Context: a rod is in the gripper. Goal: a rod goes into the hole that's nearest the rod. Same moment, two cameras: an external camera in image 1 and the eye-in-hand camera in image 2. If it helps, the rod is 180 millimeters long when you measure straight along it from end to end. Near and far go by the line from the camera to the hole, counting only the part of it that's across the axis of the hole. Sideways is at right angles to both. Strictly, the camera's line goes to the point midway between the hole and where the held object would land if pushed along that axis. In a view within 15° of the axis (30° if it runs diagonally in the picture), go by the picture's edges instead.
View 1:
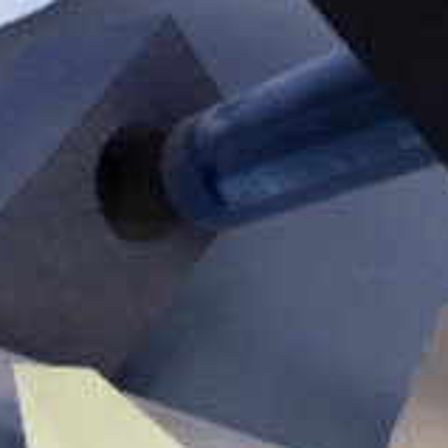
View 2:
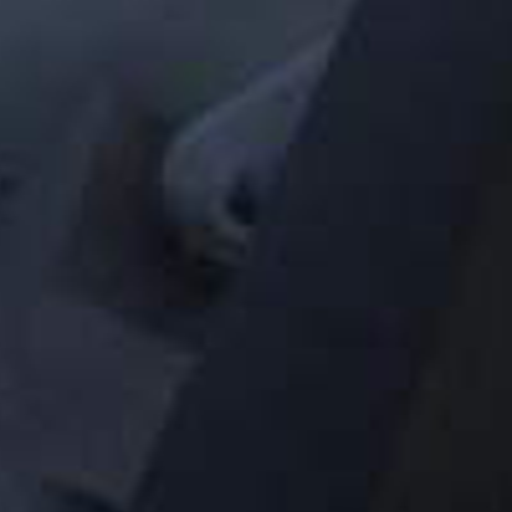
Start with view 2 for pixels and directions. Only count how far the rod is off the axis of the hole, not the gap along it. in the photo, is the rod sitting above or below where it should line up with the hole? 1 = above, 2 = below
1
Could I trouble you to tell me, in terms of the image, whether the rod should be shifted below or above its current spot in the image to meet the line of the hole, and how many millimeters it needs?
Below, 7 mm
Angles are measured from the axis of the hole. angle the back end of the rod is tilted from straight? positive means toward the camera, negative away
+12°
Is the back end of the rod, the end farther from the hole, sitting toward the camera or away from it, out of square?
Toward the camera
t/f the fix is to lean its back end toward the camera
false
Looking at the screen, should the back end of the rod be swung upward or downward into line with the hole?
upward
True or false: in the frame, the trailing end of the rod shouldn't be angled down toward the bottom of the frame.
True
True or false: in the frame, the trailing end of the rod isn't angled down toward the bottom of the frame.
False
